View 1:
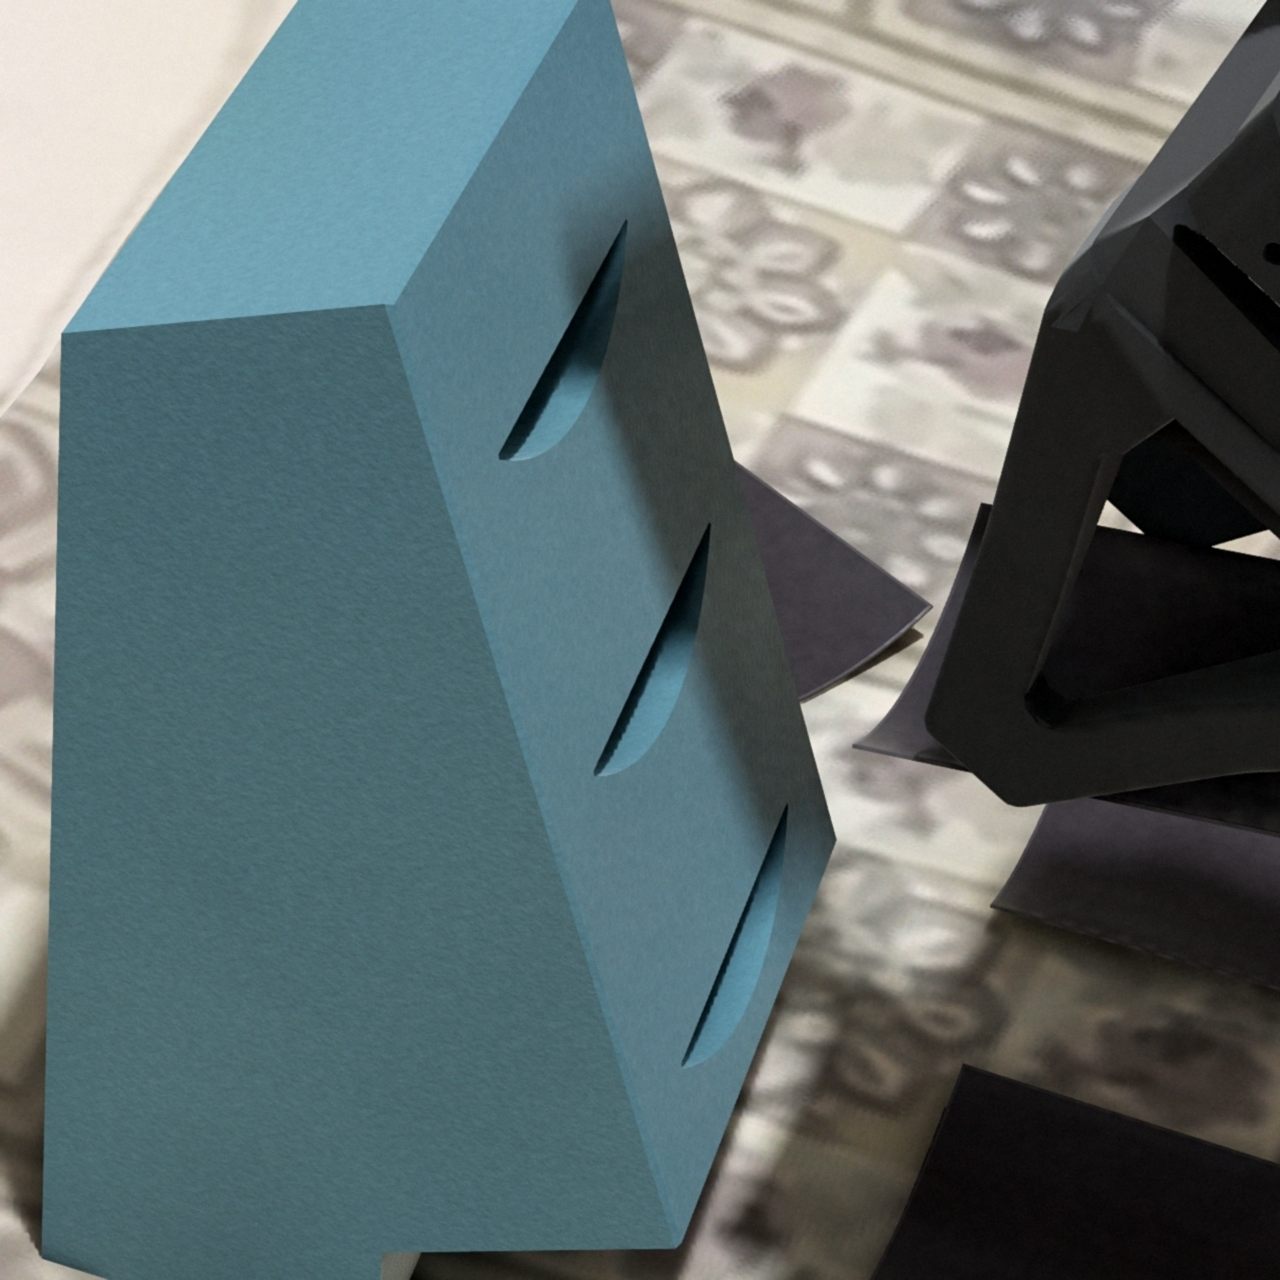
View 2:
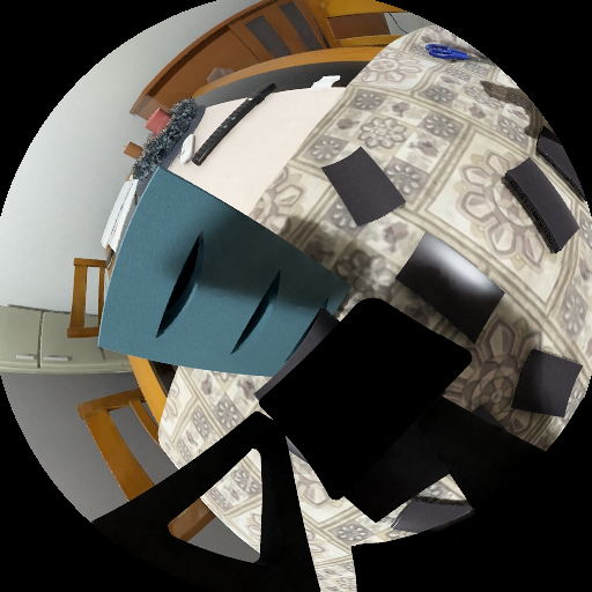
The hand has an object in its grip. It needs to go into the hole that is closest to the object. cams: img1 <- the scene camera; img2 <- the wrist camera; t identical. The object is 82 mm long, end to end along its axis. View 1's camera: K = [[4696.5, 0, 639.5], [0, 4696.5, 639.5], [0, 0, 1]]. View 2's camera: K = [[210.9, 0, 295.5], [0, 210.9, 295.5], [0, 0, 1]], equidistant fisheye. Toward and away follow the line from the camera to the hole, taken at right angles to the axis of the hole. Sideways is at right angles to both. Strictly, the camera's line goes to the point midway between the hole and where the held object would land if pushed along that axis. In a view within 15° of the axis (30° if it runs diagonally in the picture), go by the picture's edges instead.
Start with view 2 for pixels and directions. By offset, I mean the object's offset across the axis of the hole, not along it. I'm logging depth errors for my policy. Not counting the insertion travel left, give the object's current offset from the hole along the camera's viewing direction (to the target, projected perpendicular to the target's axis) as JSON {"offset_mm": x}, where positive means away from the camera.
{"offset_mm": -2.0}
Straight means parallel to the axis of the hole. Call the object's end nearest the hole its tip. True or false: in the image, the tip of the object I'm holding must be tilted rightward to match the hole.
True
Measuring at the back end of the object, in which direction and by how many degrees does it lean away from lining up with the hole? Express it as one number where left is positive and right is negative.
-3°
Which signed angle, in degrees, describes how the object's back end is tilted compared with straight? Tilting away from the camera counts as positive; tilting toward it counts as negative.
+15°
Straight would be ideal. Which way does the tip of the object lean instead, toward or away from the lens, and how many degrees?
Toward the lens, 15°
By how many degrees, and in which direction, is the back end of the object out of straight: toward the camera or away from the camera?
15°, away from the camera
